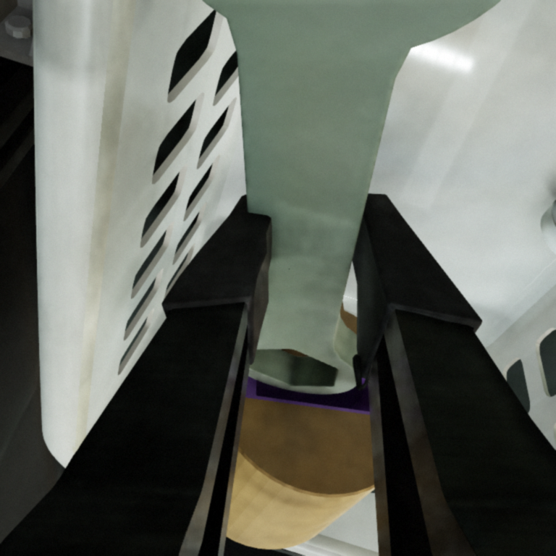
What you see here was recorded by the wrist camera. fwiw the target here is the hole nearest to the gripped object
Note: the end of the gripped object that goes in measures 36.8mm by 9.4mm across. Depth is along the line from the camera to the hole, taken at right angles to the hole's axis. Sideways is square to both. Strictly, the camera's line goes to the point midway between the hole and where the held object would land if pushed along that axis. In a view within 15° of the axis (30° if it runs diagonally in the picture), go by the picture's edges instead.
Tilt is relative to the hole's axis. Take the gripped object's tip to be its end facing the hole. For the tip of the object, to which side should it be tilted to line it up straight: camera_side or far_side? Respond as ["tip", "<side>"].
["tip", "camera_side"]

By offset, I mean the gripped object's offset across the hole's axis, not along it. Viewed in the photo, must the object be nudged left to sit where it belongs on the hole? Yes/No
No

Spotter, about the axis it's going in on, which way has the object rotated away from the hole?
Clockwise

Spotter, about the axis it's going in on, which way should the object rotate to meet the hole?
Counterclockwise

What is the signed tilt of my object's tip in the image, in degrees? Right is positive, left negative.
8°

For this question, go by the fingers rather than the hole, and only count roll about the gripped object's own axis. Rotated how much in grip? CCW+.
-10°
